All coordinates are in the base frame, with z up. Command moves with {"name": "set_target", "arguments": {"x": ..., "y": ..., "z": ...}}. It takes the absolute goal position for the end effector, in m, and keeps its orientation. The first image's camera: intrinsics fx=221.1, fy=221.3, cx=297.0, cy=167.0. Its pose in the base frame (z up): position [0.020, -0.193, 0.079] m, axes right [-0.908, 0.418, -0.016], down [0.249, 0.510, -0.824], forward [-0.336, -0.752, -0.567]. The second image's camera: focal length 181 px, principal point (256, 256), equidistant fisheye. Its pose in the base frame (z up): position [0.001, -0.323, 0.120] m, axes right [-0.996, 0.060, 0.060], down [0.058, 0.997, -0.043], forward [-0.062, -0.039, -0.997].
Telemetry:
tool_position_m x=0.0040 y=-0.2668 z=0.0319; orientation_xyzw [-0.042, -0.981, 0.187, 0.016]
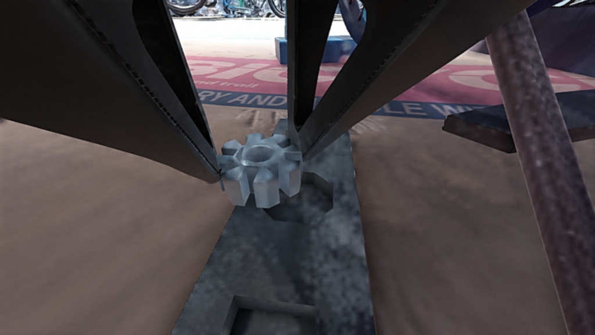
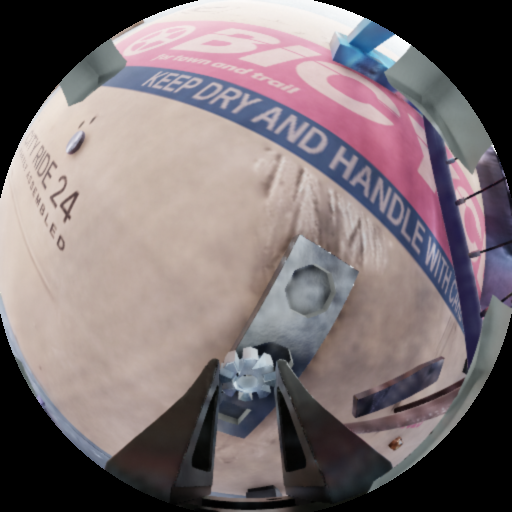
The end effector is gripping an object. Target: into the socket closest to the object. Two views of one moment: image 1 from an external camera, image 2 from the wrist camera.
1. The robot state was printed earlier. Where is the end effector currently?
x=0.0040 y=-0.2668 z=0.0319

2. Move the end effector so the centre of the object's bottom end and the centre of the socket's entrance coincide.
{"name": "set_target", "arguments": {"x": -0.0088, "y": -0.2632, "z": 0.0224}}

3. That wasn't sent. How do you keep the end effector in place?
{"name": "set_target", "arguments": {"x": 0.0040, "y": -0.2668, "z": 0.0319}}

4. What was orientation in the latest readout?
[-0.042, -0.981, 0.187, 0.016]
